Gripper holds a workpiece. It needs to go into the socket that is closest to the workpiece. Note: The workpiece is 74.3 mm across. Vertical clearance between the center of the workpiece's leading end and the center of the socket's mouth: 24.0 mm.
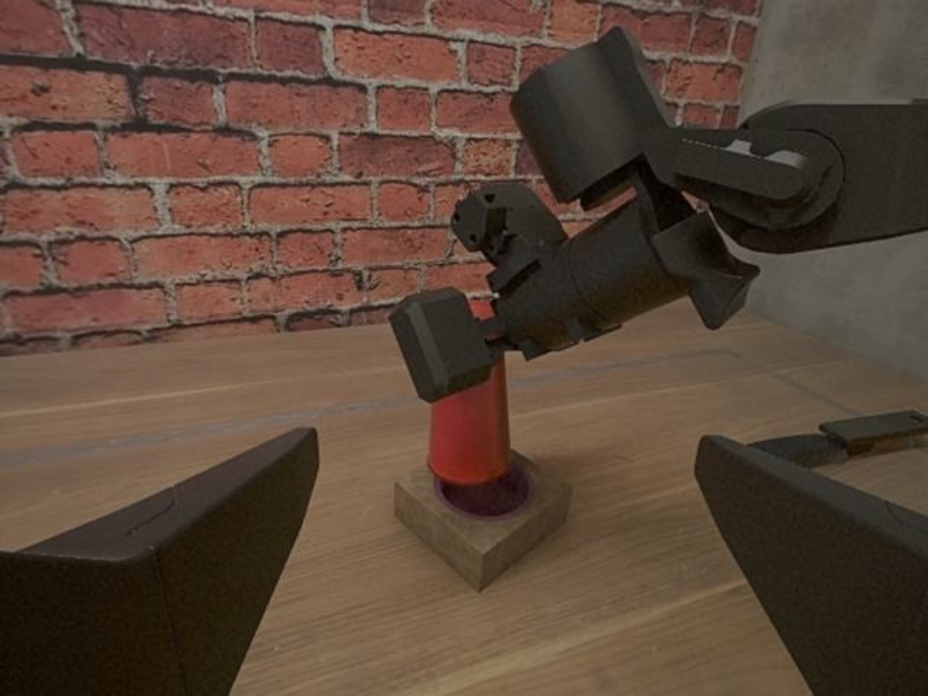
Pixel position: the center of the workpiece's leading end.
[469, 459]

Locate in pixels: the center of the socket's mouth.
[484, 483]

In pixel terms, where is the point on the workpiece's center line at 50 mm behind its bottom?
[469, 409]

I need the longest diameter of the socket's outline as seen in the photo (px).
90 px

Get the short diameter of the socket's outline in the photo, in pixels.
59 px

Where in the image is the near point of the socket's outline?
[482, 516]

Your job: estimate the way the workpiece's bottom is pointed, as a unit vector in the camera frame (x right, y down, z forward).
[0.01, 0.93, 0.37]

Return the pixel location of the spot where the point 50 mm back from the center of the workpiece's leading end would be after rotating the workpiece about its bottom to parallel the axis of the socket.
[473, 411]

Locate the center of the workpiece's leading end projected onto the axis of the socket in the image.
[486, 461]

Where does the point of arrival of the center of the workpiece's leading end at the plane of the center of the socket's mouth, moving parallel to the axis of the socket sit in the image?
[467, 481]

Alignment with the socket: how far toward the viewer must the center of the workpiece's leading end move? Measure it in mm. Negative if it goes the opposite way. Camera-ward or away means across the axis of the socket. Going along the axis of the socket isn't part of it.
0.6

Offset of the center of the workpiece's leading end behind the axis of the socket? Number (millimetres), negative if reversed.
0.6

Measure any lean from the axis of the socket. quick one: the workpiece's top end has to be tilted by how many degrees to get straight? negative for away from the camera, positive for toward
+2.4°

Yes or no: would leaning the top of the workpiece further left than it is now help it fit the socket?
no

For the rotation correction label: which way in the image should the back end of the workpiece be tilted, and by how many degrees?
Right, 4.1°
